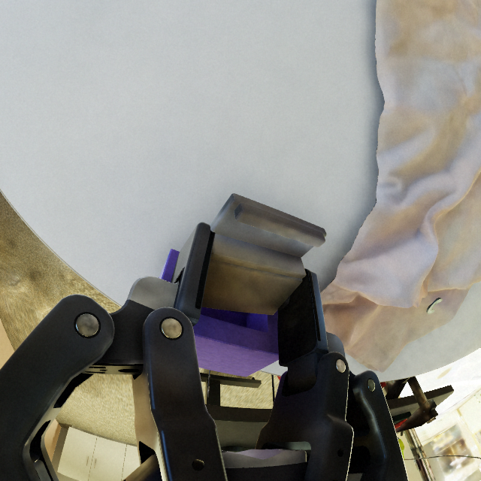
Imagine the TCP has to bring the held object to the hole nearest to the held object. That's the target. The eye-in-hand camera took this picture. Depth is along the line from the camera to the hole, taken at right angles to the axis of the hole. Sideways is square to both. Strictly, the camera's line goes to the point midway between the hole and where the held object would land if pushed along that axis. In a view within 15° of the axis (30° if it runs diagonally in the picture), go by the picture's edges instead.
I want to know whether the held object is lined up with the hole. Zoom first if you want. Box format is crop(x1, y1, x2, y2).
crop(110, 160, 330, 380)
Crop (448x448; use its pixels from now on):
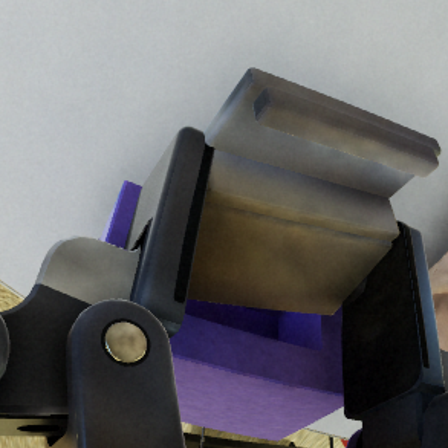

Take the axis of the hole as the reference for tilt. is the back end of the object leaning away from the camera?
no

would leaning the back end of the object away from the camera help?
yes

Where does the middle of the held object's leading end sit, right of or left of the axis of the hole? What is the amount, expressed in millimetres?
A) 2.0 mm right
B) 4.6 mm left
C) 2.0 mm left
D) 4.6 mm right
C

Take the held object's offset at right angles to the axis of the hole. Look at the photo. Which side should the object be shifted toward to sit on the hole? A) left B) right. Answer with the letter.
B

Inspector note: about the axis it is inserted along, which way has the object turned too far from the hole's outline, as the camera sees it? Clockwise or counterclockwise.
counterclockwise

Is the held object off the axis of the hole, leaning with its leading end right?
No

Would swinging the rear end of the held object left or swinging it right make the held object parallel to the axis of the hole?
Left

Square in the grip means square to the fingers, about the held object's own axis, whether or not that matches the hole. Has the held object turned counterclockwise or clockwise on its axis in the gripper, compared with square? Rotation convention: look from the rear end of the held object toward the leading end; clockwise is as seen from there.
Counterclockwise
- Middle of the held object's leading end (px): [244, 267]
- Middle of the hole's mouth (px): [237, 289]
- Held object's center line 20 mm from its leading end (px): [295, 219]
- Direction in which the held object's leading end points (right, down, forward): [-0.51, 0.59, 0.63]
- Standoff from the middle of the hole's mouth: 6.7 mm
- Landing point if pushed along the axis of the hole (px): [231, 282]
